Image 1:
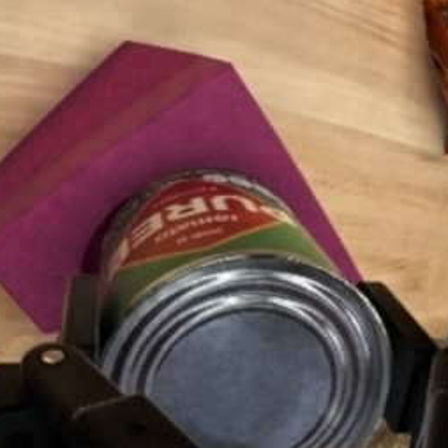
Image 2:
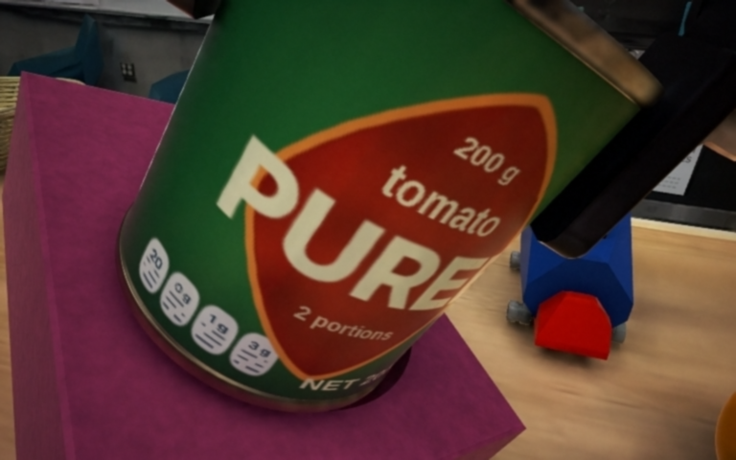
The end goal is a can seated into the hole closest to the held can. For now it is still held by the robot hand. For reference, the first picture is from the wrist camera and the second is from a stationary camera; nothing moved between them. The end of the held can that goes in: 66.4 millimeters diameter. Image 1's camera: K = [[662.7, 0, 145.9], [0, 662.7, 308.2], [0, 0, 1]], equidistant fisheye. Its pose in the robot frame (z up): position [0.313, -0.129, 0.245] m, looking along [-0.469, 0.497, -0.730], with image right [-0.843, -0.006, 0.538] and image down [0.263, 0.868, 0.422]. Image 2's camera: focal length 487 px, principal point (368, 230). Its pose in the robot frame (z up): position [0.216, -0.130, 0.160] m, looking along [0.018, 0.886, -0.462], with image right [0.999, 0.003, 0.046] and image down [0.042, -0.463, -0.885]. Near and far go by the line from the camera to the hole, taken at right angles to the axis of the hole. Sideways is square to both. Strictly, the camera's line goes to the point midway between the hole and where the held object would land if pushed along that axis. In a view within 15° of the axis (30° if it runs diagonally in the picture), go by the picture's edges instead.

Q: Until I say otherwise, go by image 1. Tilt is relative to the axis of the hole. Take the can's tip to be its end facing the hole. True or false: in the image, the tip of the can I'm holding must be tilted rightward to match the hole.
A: False

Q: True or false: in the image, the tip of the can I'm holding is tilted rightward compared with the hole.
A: True

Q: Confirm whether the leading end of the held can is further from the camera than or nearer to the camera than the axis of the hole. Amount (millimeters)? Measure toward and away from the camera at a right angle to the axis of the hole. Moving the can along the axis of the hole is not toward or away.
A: Nearer, 3.2 mm

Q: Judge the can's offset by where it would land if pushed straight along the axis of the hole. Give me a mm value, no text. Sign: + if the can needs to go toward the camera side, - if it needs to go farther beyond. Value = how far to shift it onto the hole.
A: -3.2
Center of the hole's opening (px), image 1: (188, 283)
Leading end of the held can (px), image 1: (203, 269)
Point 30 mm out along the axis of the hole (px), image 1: (205, 324)
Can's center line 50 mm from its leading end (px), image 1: (229, 344)
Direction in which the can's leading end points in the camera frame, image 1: [-0.05, -0.42, 0.91]
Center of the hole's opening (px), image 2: (289, 280)
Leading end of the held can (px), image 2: (271, 279)
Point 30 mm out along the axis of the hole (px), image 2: (346, 184)
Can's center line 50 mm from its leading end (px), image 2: (394, 97)
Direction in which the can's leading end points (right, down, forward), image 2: [-0.53, 0.71, 0.46]
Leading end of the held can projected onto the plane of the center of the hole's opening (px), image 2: (267, 287)
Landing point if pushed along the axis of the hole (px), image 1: (202, 266)
